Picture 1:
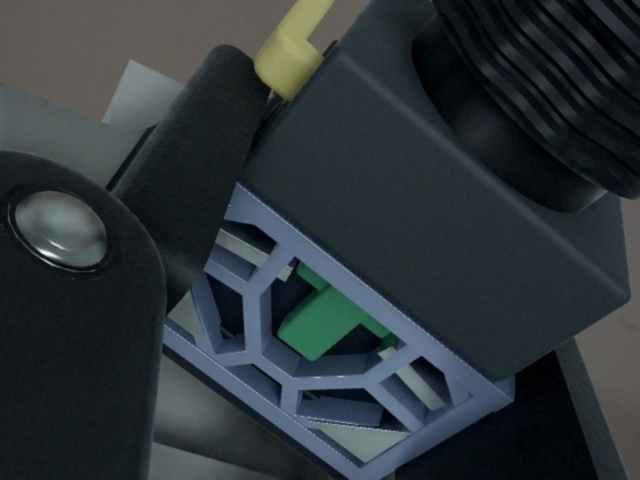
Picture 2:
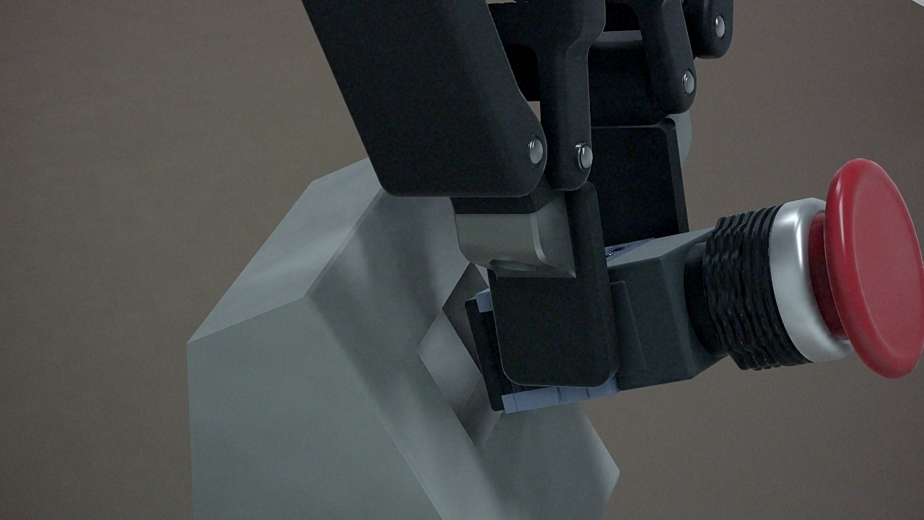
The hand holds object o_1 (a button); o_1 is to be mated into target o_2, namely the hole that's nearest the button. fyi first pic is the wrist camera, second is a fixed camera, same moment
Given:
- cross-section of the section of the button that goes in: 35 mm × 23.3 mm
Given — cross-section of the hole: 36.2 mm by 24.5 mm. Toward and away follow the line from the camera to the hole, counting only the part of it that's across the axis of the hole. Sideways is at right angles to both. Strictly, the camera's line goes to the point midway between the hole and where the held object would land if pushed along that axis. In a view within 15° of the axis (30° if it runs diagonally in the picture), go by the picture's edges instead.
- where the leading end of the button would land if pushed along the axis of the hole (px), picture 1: [228, 372]
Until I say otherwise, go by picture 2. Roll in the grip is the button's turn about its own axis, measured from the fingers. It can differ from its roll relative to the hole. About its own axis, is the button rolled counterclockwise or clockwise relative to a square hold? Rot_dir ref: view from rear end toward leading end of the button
clockwise
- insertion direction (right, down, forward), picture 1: [-0.50, 0.50, 0.71]
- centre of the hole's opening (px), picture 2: [475, 354]
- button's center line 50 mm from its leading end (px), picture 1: [582, 43]
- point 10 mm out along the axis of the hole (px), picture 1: [264, 339]
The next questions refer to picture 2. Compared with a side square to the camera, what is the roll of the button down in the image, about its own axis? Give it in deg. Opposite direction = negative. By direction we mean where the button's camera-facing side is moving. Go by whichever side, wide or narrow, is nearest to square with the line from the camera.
+8
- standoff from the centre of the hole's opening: 9.9 mm
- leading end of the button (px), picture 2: [517, 336]
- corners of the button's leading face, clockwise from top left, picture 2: [461, 301], [542, 264], [569, 368], [490, 413]
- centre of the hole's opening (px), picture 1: [230, 370]
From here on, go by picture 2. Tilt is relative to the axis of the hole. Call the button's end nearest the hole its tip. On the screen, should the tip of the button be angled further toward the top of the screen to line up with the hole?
No
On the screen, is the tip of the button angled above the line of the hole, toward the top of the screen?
Yes
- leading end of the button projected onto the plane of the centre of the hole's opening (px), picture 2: [475, 351]
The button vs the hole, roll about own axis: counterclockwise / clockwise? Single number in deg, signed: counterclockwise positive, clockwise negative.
-18
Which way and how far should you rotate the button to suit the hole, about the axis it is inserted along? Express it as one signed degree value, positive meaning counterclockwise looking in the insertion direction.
+18°
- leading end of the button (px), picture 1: [261, 341]
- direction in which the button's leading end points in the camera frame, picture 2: [-0.85, 0.18, 0.49]
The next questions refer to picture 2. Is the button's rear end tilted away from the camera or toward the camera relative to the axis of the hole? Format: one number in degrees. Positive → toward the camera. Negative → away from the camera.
+1
